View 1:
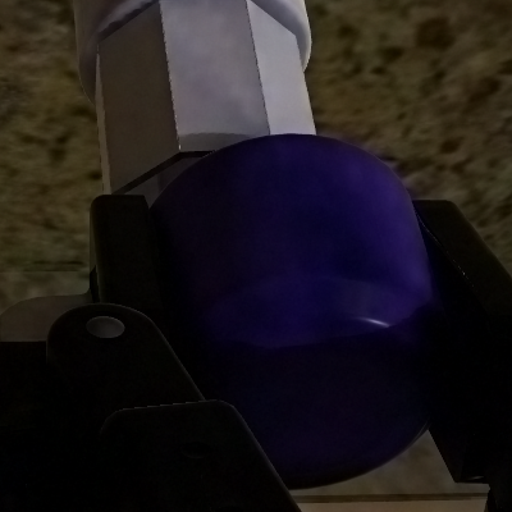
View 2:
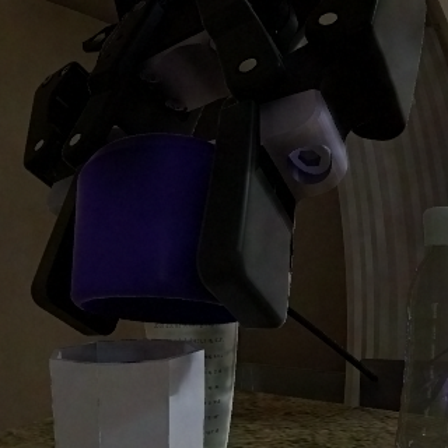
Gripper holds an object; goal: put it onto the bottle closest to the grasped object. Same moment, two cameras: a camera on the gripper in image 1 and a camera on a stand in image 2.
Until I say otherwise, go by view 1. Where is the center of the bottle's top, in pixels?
[214, 214]

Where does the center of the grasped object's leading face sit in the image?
[272, 235]

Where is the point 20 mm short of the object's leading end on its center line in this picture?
[295, 344]

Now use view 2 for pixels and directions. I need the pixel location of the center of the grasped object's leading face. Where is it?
[163, 313]

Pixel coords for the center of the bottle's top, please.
[125, 349]

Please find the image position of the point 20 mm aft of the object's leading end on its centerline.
[166, 216]

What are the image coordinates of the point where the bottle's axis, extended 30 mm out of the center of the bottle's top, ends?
[114, 198]

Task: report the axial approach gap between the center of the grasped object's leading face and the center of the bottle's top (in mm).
6.7

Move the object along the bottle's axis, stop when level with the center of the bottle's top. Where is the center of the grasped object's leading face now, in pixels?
[164, 348]

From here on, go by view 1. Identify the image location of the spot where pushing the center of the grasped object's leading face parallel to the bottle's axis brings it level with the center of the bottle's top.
[265, 194]

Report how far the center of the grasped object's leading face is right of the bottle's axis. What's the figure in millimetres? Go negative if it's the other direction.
7.3

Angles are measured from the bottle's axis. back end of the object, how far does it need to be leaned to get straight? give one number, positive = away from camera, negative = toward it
+14.0°

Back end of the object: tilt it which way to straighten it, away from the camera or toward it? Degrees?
Away from the camera, 14.0°

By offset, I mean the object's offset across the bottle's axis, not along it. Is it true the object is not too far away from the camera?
Yes

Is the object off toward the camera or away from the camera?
toward the camera
